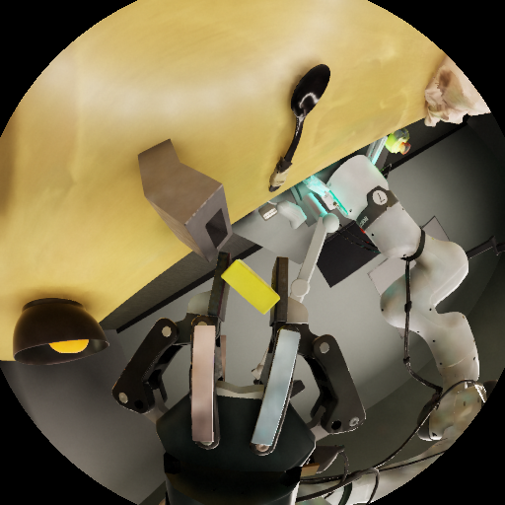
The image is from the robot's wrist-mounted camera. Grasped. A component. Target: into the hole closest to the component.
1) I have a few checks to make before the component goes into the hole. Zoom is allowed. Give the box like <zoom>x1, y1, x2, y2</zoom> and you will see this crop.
<zoom>150, 180, 330, 360</zoom>
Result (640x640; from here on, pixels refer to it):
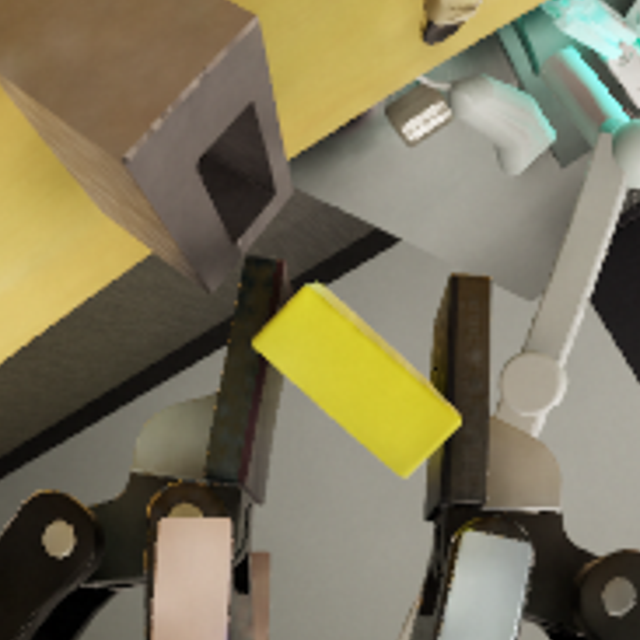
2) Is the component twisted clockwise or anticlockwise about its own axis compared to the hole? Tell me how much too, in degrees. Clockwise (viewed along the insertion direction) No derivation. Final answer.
anticlockwise, 14 deg
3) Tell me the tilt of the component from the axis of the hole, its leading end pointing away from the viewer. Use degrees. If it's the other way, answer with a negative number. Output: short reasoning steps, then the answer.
If it were straight, the component would be seen about 76° from end-on
It's seen about 85° from end-on
Its back end leans 85 - 76 = 9° away from the viewer, so its leading end points toward the viewer
So: -9
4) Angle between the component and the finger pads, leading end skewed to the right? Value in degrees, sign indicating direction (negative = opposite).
-53
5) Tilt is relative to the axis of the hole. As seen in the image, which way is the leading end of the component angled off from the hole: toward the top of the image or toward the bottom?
top
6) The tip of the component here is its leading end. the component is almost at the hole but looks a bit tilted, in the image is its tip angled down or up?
its tip is angled up.
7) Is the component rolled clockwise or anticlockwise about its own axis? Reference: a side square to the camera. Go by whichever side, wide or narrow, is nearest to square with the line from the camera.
anticlockwise
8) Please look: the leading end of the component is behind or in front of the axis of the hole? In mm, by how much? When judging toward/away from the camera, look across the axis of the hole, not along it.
in front, 6.0 mm
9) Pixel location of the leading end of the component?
(288, 306)
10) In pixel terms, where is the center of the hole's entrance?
(241, 181)
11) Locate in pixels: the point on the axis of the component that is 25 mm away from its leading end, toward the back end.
(406, 414)
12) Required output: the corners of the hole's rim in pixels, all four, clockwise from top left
(253, 97), (277, 193), (233, 247), (194, 164)
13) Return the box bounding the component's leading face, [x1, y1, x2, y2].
[244, 275, 322, 339]
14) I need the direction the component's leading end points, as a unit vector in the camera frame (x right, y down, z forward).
[-0.73, -0.68, 0.05]
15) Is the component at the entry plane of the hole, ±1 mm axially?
no
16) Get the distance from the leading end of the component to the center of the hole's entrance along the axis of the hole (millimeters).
21.1 mm
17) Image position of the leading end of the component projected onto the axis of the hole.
(340, 246)
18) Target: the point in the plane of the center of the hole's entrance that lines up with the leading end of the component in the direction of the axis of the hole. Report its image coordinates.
(188, 234)
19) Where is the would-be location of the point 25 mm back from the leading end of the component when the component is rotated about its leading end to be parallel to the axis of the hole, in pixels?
(422, 398)
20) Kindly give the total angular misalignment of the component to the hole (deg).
12 deg
